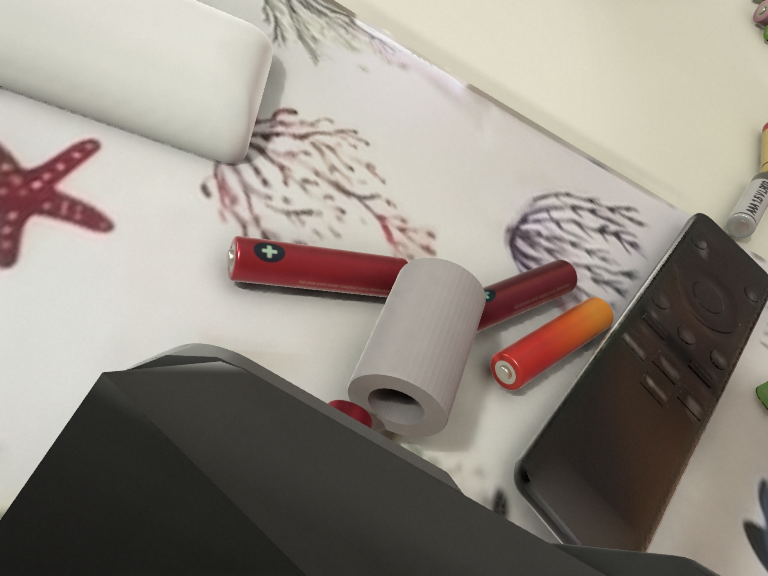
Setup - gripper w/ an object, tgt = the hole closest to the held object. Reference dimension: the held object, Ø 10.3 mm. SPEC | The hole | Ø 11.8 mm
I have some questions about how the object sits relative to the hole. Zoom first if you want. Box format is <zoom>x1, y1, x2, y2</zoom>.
<zoom>260, 300, 460, 500</zoom>
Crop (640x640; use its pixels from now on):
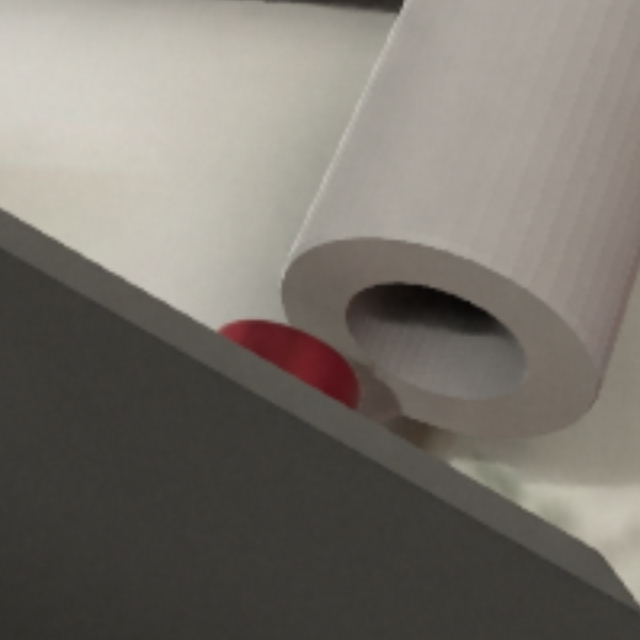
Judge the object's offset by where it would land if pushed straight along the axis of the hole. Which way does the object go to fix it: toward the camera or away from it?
Toward the camera, 3.6 mm.
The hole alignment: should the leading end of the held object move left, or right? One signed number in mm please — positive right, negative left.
7.8
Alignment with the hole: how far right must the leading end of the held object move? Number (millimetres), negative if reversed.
7.8
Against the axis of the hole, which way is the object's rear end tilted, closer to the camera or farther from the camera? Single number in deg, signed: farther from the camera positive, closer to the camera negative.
0.8
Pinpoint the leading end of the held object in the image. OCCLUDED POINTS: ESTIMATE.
(294, 348)
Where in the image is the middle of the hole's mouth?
(435, 342)
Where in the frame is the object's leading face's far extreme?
(282, 383)
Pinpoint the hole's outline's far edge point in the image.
(415, 385)
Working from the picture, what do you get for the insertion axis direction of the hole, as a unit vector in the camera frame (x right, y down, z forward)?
[0.33, -0.70, 0.63]
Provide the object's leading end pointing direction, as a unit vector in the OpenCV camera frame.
[0.32, -0.71, 0.62]
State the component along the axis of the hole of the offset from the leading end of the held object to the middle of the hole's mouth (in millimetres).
2.1
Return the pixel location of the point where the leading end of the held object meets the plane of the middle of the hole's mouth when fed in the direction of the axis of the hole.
(307, 319)
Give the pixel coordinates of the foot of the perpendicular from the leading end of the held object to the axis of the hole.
(424, 371)
